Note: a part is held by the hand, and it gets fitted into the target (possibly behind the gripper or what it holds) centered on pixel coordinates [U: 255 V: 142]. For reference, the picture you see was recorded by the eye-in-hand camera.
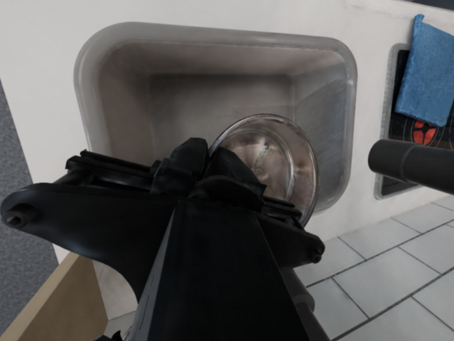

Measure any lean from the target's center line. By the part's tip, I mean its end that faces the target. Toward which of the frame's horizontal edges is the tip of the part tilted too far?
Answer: Toward the bottom edge
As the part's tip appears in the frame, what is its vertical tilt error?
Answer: Tip tilted down
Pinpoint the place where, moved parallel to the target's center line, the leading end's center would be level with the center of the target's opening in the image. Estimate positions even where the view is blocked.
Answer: (245, 172)
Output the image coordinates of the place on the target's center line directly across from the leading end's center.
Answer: (259, 144)
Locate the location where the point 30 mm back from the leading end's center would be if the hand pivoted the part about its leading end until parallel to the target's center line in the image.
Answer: (265, 191)
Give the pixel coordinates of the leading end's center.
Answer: (249, 176)
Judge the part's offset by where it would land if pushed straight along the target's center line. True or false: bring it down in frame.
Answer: False
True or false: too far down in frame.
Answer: True
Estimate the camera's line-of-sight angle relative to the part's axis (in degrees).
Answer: 29°
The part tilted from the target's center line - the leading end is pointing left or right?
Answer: left
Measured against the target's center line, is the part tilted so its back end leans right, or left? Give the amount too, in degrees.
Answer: right, 5°
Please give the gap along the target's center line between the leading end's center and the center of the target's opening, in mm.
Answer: 9.7 mm
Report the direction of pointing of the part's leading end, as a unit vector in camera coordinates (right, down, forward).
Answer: [-0.40, -0.01, 0.92]
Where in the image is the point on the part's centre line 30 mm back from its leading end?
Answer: (269, 184)
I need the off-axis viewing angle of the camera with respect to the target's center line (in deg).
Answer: 26°
